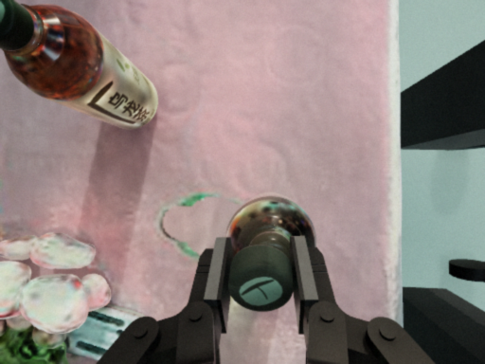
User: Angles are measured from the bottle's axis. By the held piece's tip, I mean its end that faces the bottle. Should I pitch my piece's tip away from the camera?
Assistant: Yes.
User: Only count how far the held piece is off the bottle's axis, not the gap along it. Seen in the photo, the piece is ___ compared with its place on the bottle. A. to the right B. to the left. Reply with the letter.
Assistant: B
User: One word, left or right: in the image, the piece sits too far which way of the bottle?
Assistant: left
